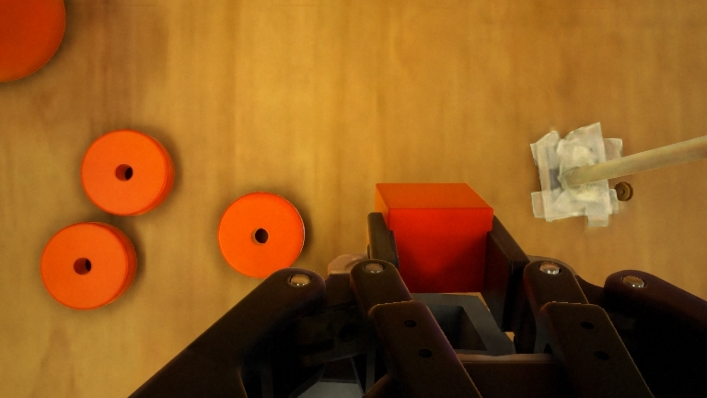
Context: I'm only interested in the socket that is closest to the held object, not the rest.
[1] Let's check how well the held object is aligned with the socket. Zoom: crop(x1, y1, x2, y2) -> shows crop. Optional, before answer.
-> crop(270, 108, 560, 398)
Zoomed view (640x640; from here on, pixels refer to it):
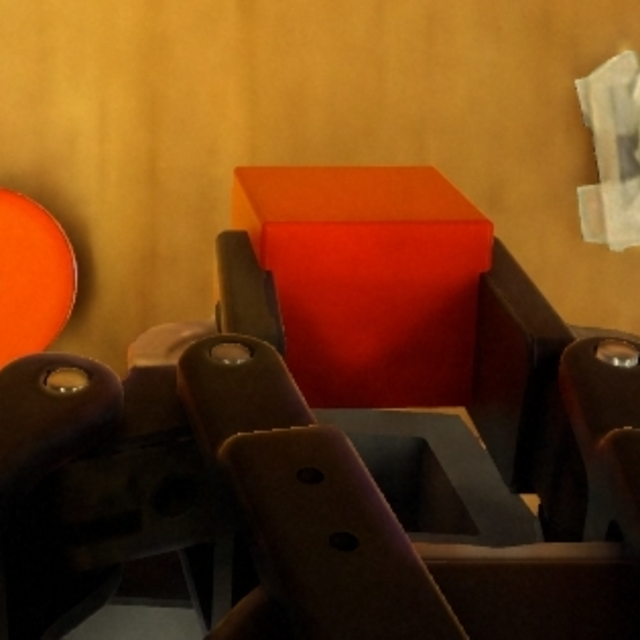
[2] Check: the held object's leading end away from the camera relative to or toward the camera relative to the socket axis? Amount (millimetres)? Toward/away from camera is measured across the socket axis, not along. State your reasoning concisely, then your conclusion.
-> Leading end at (345, 363), socket at (336, 474)
Gap along the axis ≈ 15.4 mm
Pushed straight in, it lands at (335, 455)
Its miss has a component of 18.7 px away from the camera
Scale that way ≈ 2.5 px/mm
Offset = 18.7 / 2.5 = 7.5 mm
Answer: away, 7.5 mm
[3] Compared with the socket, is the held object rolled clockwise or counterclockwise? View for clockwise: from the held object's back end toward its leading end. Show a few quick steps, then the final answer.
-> Across its leading end, its midline runs from (238, 364) to (450, 362)
Matched to the socket, that would run from (238, 363) to (451, 363)
So it's rolled about 2° counterclockwise
Answer: counterclockwise
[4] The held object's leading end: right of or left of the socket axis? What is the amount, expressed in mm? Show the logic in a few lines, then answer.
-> Leading end at (345, 363), socket at (336, 474)
Gap along the axis ≈ 15.4 mm
Pushed straight in, it lands at (335, 455)
Its miss has a component of 2.6 px left
Scale that way ≈ 6.48 px/mm
Offset = 2.6 / 6.48 = 0.4 mm
Answer: left, 0.4 mm
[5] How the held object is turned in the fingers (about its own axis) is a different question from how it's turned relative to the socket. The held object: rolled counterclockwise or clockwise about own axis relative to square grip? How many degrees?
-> counterclockwise, 2°
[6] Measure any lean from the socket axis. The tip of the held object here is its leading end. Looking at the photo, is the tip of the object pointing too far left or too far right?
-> It's pointing too far right.
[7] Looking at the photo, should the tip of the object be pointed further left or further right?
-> It should be pointed further left.
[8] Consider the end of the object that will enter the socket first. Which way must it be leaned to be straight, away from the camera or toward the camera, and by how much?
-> Toward the camera, 6°
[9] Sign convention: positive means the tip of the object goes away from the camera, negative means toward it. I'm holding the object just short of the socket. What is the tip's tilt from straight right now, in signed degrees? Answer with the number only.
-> 6
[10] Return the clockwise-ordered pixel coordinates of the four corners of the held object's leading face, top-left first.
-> (228, 324), (423, 322), (484, 409), (251, 413)
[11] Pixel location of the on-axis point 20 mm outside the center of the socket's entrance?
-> (349, 349)
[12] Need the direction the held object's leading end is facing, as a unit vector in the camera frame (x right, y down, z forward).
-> [-0.01, 0.96, 0.27]
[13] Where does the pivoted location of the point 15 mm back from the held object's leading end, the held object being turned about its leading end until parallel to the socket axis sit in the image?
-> (355, 270)
